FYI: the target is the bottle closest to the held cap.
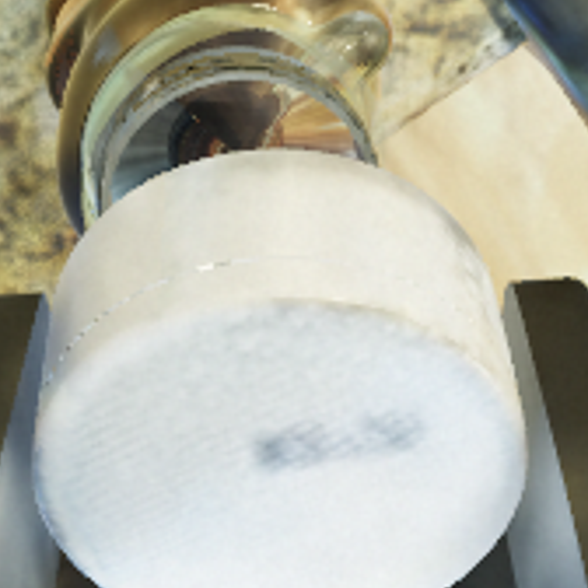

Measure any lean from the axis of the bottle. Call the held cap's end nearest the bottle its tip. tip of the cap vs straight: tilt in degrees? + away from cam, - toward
-11°

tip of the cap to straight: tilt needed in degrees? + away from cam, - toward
+11°

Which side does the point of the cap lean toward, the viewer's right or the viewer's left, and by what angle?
The viewer's right, 7°

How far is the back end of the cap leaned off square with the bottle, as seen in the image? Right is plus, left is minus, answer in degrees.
-7°

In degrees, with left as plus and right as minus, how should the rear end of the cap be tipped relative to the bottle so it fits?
-7°
